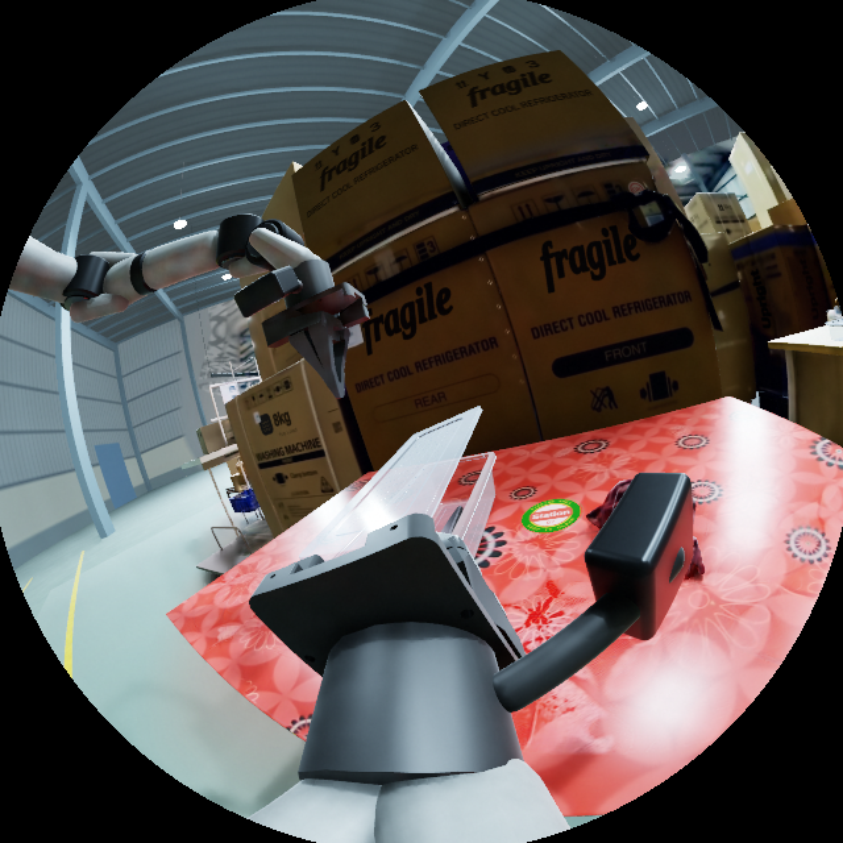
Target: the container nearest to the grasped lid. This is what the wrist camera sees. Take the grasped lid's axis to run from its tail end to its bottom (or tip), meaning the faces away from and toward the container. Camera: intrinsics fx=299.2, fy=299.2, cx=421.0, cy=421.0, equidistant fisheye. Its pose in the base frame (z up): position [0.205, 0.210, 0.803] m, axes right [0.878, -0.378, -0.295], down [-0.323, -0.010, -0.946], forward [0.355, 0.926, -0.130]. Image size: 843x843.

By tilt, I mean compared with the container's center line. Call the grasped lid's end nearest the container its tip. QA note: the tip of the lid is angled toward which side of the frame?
Right

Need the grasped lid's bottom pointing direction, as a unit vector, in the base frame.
[0.18, -0.05, -0.98]

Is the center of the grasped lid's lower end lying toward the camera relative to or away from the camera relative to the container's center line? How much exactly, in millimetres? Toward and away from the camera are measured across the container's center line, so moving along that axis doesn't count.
Hard to tell from this view: probably between 12.0 mm toward and 4.0 mm away. A closer look or another angle would help.

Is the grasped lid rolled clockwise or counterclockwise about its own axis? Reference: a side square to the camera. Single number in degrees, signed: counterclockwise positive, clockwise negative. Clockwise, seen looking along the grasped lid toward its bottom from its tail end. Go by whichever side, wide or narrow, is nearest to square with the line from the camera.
-31

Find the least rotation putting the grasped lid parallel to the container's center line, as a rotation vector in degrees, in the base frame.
[3, 10, 0]
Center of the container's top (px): [427, 501]
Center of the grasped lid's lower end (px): [415, 468]
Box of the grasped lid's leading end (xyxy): [299, 408, 483, 564]
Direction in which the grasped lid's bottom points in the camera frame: [0.47, 0.87, 0.14]
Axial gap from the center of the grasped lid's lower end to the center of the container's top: 40.8 mm
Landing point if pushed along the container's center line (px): [426, 501]
